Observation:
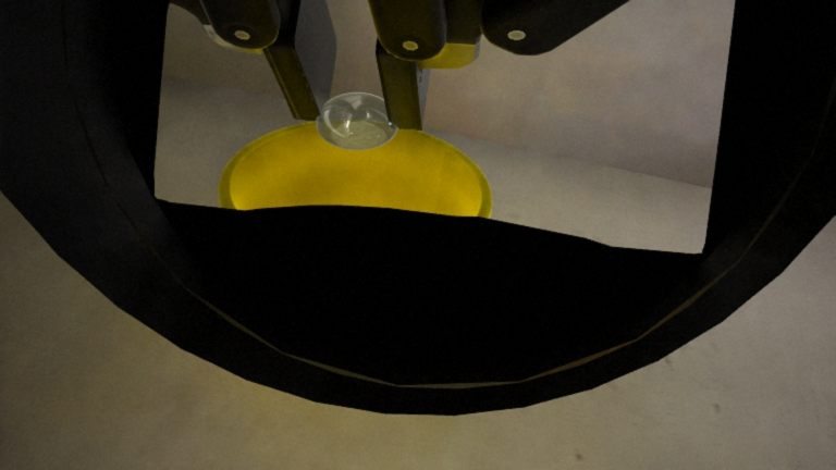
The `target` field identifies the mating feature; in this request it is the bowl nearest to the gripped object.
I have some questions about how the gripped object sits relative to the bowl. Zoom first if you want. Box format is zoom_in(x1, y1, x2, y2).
zoom_in(90, 0, 560, 470)
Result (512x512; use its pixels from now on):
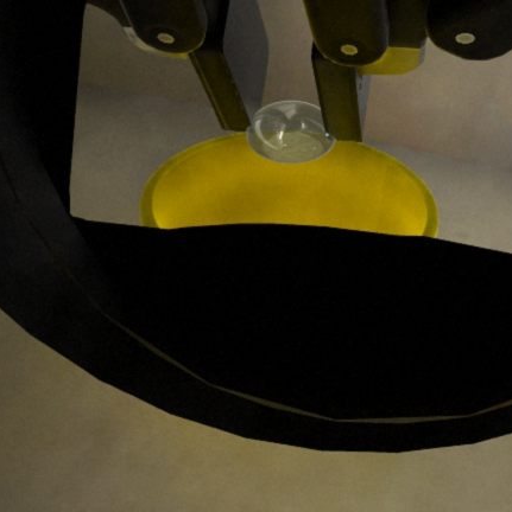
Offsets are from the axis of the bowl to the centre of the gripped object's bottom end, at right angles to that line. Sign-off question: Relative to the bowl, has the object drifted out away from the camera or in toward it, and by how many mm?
Out away from the camera, 15.8 mm
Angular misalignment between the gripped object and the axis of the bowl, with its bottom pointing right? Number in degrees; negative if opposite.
+3
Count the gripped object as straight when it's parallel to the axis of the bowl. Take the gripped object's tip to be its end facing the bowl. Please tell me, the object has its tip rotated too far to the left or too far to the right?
Too far to the right.
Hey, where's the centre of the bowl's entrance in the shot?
[292, 199]
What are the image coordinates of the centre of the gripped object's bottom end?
[291, 147]
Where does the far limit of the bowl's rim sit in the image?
[295, 134]
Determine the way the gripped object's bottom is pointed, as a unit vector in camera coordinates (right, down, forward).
[-0.04, 0.82, 0.57]
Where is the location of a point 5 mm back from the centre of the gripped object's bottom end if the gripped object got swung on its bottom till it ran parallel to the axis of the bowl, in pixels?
[292, 126]
